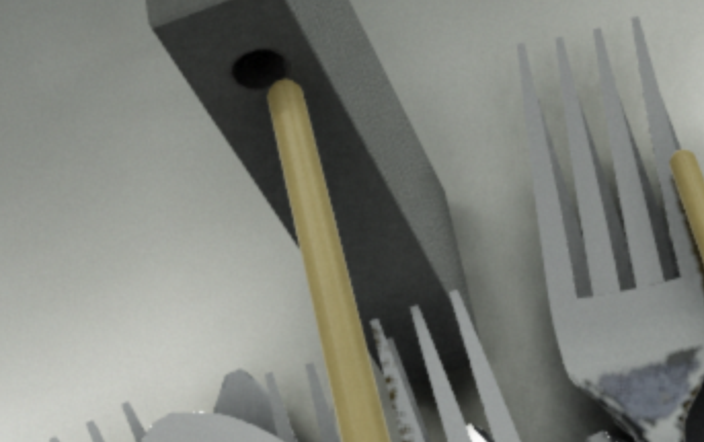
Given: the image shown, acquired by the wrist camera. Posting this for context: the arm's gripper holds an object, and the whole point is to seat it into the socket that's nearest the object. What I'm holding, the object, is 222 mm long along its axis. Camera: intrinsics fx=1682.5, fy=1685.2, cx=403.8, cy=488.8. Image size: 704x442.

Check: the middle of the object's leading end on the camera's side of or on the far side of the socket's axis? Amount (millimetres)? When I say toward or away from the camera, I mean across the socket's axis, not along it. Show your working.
Leading end at (282, 86), socket at (259, 69)
Gap along the axis ≈ 1.5 mm
Pushed straight in, it lands at (280, 75)
Its miss has a component of 9.6 px away from the camera
Scale that way ≈ 6.16 px/mm
Offset = 9.6 / 6.16 = 1.6 mm
Answer: 1.6 mm to the far side
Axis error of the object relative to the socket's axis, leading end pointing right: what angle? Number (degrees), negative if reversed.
-2
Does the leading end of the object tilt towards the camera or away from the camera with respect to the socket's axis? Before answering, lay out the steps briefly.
If it were straight, the object would be seen about 49° from end-on
It's seen about 57° from end-on
Its rear end leans 57 - 49 = 8° away from the camera, so its leading end points towards the camera
Answer: Towards
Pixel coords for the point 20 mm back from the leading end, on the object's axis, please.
(319, 241)
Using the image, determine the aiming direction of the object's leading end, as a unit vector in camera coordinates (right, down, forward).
[-0.22, -0.92, 0.33]
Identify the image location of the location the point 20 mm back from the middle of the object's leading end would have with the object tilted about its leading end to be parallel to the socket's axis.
(309, 229)
